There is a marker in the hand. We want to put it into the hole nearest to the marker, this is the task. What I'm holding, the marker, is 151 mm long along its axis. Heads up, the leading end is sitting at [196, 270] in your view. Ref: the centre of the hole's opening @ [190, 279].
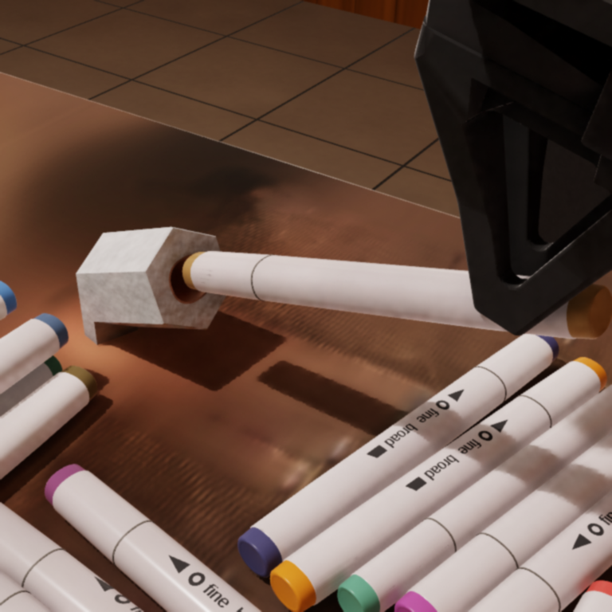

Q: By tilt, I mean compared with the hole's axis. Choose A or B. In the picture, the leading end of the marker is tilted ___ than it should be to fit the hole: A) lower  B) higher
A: B
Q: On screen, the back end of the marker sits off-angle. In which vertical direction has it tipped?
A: Down
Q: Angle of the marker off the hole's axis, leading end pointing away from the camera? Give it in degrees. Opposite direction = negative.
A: -3
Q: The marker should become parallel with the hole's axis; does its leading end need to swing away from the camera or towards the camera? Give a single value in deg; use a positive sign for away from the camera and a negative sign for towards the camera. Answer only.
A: 3
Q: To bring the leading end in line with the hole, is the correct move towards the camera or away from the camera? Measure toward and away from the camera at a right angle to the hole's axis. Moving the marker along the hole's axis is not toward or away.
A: Away
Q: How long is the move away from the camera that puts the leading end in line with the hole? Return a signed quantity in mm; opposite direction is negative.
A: 1.7
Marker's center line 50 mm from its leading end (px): [300, 281]
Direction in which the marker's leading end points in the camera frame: [-0.74, -0.10, 0.67]
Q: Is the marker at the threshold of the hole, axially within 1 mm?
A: No
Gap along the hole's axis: 5.9 mm
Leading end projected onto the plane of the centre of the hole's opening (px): [186, 270]
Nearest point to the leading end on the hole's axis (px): [200, 278]
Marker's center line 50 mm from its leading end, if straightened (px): [295, 267]
